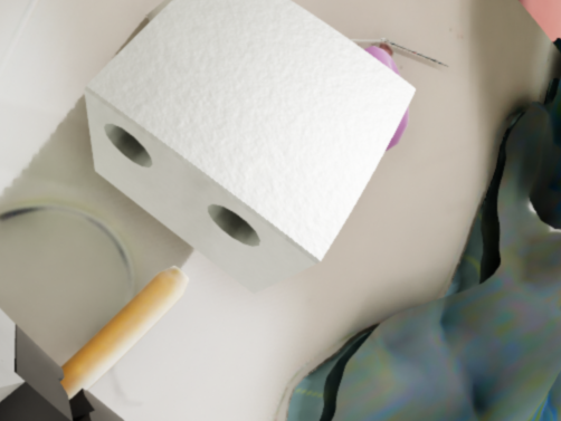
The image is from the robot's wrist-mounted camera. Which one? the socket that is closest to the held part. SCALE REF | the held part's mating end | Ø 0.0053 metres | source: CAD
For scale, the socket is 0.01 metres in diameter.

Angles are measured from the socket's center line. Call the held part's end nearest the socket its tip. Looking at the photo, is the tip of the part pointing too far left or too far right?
It's pointing too far right.
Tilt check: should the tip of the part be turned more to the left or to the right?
left
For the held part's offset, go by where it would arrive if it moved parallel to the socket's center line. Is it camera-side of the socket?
No.
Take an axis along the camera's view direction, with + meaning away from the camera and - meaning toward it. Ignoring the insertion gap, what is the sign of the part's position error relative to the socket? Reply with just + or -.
+
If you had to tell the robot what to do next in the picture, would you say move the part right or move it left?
I'd say move it right.
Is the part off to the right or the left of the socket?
It's off to the left.
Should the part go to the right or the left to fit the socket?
It should go to the right.
